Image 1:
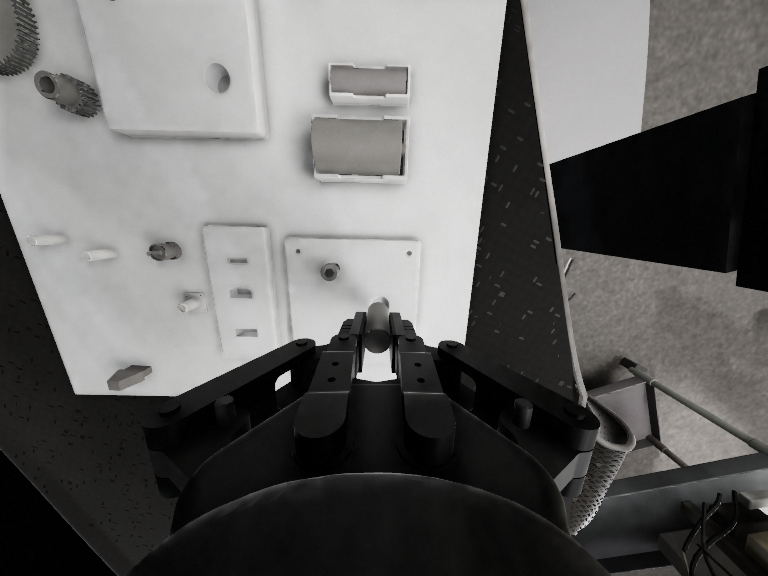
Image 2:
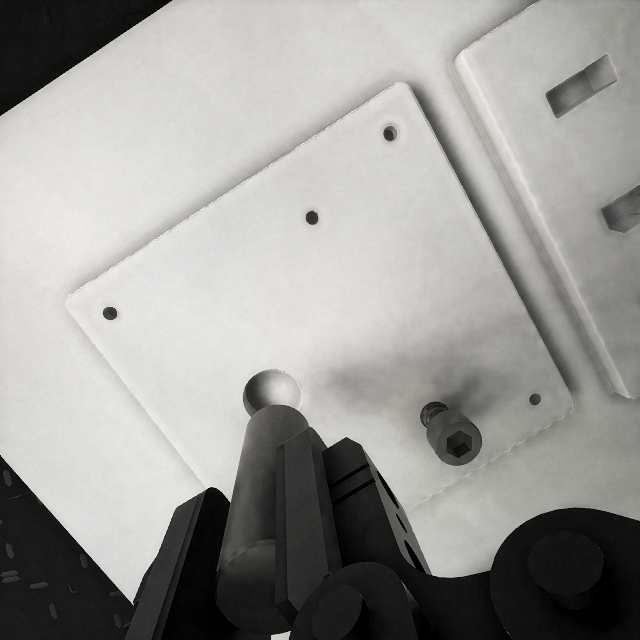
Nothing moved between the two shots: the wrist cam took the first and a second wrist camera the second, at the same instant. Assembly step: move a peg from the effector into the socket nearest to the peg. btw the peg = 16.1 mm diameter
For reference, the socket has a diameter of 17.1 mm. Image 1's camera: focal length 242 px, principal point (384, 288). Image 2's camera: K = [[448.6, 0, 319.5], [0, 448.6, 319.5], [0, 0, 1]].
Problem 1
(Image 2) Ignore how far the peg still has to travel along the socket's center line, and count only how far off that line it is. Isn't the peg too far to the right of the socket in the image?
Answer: Yes
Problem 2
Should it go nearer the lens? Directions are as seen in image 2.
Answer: Yes
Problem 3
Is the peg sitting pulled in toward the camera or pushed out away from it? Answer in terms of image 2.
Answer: Pushed out away from the camera, 1.6 mm.
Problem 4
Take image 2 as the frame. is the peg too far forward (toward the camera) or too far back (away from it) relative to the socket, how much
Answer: too far back, 1.6 mm
